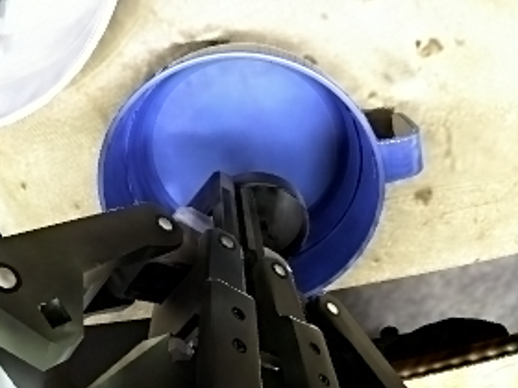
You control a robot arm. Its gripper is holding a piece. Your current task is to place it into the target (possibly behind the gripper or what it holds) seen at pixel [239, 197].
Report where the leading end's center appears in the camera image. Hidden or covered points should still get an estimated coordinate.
(252, 217)
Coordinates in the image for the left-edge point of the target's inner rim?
(103, 188)
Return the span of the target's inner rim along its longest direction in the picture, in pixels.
276 px
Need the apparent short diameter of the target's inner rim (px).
247 px
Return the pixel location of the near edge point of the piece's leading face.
(257, 170)
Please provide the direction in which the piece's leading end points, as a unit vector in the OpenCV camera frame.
[-0.12, -0.56, 0.82]
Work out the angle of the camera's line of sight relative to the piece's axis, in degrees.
36 deg
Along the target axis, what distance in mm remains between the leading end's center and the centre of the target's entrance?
6 mm
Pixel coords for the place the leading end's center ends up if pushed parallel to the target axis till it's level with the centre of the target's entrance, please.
(253, 208)
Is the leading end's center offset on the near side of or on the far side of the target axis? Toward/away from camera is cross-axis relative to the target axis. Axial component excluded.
Far side
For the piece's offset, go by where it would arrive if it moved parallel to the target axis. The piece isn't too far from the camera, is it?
Yes, it is.
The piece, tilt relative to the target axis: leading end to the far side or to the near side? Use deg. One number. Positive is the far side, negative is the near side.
-6
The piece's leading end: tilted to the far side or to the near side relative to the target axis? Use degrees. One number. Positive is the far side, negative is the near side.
-6
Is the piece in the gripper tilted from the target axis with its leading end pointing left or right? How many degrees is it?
Left, 6 deg
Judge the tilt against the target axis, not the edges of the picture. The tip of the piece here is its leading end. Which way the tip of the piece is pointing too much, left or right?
It points too much to the left.
